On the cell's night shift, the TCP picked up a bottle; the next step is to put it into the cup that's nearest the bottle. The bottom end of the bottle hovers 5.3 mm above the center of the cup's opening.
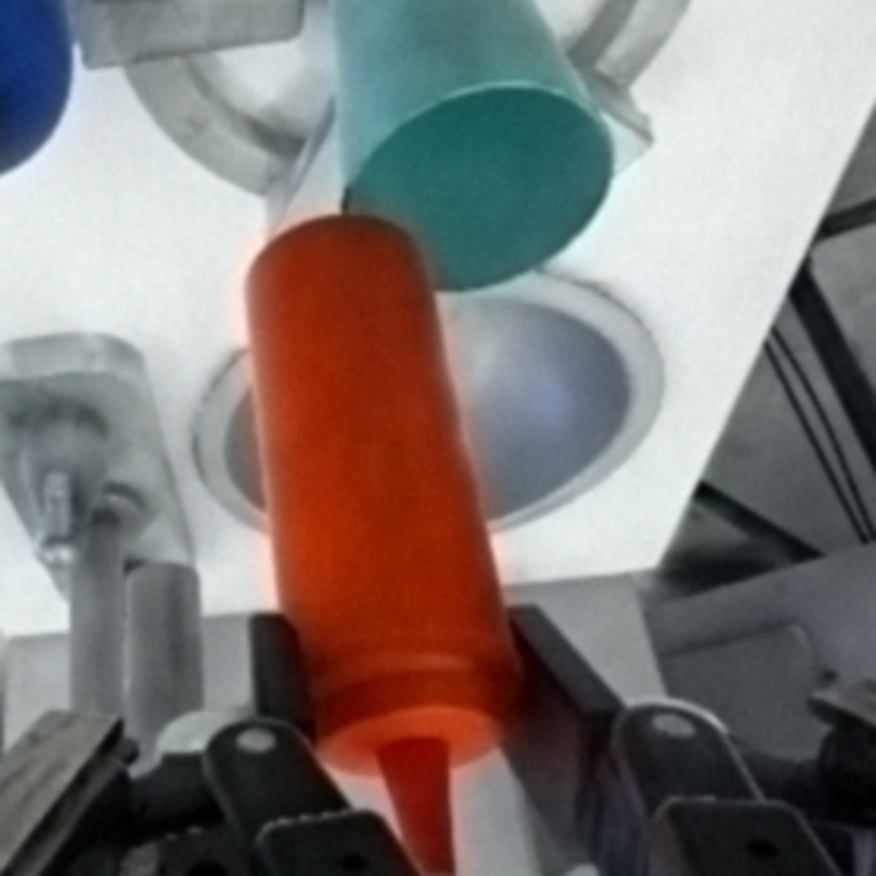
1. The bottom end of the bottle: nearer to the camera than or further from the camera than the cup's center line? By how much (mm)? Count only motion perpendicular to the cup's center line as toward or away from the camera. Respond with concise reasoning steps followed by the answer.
Leading end at (334, 282), cup at (475, 199)
Gap along the axis ≈ 5.3 mm
Pushed straight in, it lands at (331, 262)
Its miss has a component of 24.0 px further from the camera
Scale that way ≈ 3.9 px/mm
Offset = 24.0 / 3.9 = 6.2 mm
Answer: 6.2 mm further

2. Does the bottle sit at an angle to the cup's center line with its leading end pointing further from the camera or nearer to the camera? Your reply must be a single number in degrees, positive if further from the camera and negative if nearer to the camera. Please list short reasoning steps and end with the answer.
If it were straight, the bottle would be seen about 46° from end-on
It's seen about 45° from end-on
Its tail end leans 46 - 45 = 1° nearer to the camera, so its leading end points further from the camera
Answer: 1

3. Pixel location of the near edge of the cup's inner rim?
(461, 94)

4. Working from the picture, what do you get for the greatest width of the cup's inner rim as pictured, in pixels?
272

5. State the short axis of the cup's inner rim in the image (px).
186

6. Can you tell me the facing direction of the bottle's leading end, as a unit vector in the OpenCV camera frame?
[-0.05, -0.84, 0.54]

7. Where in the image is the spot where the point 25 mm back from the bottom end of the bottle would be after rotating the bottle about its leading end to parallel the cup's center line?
(351, 385)
